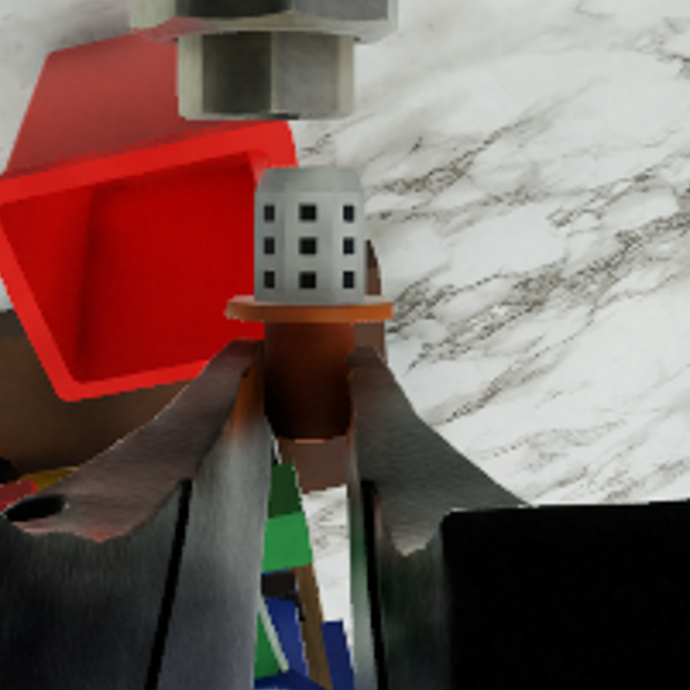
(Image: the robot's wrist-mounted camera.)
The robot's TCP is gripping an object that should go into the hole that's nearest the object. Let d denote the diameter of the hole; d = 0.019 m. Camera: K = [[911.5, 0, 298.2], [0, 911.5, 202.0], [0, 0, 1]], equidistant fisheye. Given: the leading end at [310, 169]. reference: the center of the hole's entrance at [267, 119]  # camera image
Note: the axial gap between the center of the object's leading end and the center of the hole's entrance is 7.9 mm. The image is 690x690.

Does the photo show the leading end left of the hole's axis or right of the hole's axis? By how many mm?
Right, 7 mm
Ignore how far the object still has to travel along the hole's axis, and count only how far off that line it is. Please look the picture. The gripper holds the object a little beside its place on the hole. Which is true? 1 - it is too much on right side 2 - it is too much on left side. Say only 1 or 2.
1
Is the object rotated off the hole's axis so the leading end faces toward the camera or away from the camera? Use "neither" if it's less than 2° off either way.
Away
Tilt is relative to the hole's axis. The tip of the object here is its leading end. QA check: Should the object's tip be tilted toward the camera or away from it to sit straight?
The tip should be tilted 6.8° toward the camera.
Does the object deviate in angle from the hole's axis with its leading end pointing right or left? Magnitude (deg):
Right, 0.6°
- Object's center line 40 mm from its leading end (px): [309, 421]
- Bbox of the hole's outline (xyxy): [206, 118, 327, 120]
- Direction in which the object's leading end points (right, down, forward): [0.00, -1.00, 0.03]
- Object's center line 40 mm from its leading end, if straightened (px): [311, 414]
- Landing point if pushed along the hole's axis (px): [310, 119]
